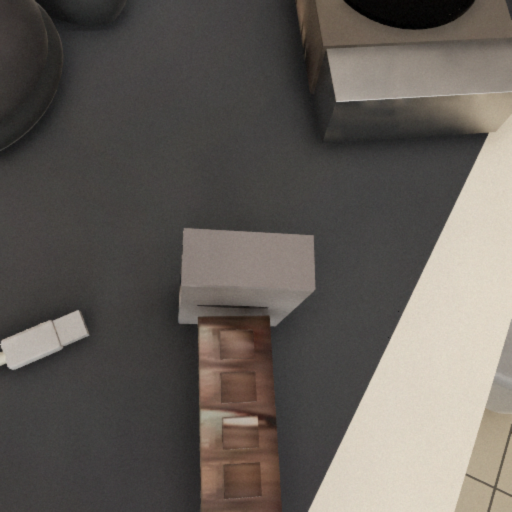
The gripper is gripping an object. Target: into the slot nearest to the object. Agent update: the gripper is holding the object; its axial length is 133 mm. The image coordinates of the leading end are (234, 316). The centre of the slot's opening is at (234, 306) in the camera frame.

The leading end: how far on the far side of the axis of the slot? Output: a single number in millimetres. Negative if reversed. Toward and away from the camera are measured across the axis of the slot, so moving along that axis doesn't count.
0
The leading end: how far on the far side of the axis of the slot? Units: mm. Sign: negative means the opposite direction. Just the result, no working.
0
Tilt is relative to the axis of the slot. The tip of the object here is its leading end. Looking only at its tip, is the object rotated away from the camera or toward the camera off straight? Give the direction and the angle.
Away from the camera, 2°
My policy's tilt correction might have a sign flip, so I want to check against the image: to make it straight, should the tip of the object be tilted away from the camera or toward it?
The tip should be tilted toward the camera.
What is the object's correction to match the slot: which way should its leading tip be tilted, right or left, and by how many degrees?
Right, 3 degrees
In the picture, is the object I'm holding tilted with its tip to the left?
Yes
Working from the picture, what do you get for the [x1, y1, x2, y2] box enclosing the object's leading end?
[197, 315, 269, 317]
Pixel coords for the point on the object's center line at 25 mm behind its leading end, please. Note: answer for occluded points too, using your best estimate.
(236, 382)
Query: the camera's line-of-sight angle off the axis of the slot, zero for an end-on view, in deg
78
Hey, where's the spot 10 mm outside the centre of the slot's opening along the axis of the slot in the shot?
(233, 332)
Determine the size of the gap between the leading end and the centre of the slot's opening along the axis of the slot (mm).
4
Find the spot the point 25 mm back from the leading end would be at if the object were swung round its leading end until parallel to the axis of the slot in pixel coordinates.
(233, 382)
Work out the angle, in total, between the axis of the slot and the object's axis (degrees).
4
